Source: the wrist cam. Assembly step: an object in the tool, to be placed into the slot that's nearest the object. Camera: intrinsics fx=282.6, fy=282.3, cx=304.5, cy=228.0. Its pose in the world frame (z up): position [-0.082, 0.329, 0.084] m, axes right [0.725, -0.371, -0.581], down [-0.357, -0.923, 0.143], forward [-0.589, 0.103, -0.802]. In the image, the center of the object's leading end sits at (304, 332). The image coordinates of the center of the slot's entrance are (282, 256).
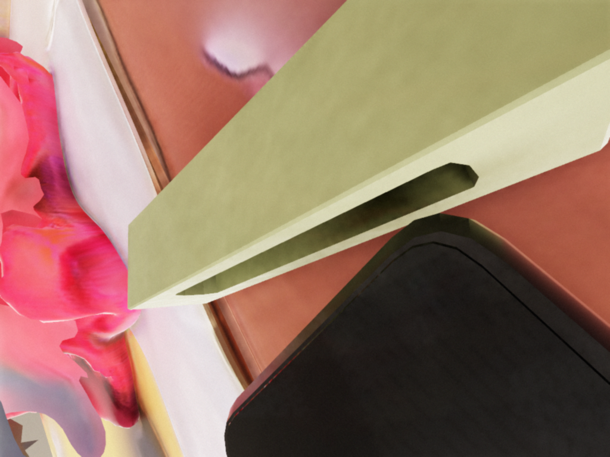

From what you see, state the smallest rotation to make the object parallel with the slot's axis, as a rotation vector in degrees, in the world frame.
[-4, -7, -24]

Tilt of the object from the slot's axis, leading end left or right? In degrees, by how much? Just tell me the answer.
20.3 degrees left

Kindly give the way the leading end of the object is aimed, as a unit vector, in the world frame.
[-0.42, 0.89, -0.19]

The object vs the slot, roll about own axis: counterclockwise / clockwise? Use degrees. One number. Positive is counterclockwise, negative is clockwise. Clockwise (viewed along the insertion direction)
2.4

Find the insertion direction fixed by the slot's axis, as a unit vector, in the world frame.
[0.00, 0.96, -0.28]

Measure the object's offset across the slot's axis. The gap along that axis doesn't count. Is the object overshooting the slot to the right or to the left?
right

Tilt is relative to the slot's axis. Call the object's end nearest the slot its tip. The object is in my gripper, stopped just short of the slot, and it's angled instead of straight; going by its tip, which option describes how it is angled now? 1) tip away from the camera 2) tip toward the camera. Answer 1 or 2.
1

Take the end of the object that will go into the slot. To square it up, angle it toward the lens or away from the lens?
Toward the lens

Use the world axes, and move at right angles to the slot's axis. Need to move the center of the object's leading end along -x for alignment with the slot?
Yes

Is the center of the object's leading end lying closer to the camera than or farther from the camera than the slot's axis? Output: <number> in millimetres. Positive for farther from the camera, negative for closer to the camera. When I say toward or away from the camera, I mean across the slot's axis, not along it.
0
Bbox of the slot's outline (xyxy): [171, 155, 483, 296]
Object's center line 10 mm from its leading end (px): (335, 385)
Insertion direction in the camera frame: [-0.20, -0.93, 0.32]
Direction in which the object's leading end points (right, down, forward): [-0.52, -0.70, 0.49]
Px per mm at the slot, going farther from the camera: 1.2
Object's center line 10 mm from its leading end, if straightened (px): (315, 393)
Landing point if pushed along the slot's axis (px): (290, 255)
